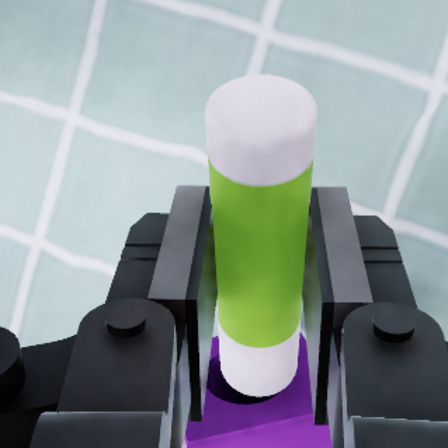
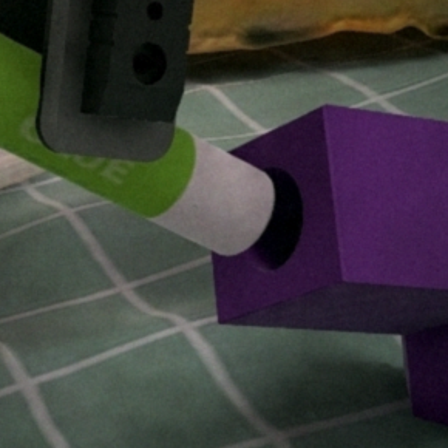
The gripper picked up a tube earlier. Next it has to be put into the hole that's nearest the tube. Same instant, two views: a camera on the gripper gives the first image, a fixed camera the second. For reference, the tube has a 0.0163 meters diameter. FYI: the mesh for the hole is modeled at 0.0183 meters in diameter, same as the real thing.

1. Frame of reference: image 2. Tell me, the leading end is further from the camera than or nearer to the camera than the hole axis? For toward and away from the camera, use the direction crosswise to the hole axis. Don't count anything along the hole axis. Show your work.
Image 2: leading end at [243, 214], hole at [268, 219]
Image 1: leading end at [258, 364], hole at [244, 375]
Let g be the gap along the axis, d the offset away from image 2's camera, and s the offset downward in image 2
s ≈ -0.5 mm
In image 2 it looks 4.5 mm out along the axis: 0.78 g + 0.62 d = 4.5
In image 1 it looks 3.0 mm across the axis (right is positive): 1.0 d + 0.01 s = 3.0
Solving: g = 3.4 mm, d = 3.0 mm
Answer: Further
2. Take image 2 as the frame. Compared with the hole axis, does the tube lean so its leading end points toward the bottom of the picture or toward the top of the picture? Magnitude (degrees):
17° down
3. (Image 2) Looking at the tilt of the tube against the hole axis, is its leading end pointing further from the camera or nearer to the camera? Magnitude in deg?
0°
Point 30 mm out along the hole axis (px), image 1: [244, 259]
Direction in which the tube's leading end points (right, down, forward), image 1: [0.04, 0.65, 0.75]
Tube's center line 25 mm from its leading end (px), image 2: [135, 159]
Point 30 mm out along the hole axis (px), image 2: [126, 205]
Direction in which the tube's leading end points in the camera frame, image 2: [0.81, 0.36, 0.46]
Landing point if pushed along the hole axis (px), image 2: [258, 215]
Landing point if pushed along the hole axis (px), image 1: [258, 376]
